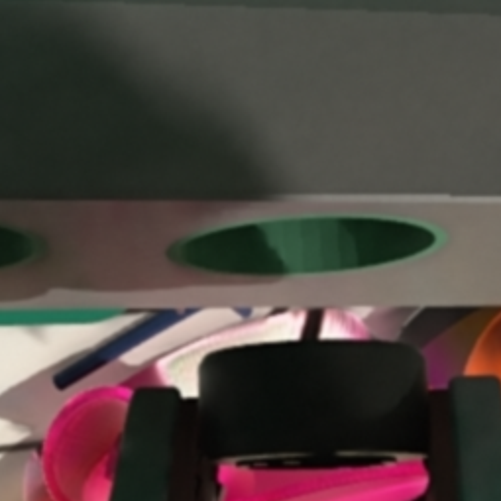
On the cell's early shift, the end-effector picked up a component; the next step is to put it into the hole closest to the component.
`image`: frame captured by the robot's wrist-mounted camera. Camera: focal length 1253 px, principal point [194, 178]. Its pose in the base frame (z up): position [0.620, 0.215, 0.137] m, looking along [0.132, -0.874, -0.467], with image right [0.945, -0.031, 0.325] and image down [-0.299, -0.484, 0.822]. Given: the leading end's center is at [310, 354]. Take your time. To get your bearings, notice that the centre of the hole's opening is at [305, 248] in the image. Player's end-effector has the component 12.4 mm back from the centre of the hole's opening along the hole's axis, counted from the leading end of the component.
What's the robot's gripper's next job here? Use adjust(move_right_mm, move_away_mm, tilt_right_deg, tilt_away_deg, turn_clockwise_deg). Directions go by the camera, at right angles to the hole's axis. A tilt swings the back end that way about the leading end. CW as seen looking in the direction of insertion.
adjust(0.2, 3.4, 1, 0, 0)
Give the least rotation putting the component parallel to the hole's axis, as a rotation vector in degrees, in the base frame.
[0, 1, 0]
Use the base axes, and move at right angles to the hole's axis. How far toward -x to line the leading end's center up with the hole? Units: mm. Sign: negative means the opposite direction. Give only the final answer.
-1
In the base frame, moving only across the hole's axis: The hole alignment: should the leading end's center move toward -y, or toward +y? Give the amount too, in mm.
3 mm -y
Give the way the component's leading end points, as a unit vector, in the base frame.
[0.30, 0.23, -0.93]
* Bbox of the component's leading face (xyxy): [197, 337, 425, 369]
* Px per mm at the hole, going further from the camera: 1.9
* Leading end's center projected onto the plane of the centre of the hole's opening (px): [303, 242]
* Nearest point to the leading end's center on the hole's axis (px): [312, 358]
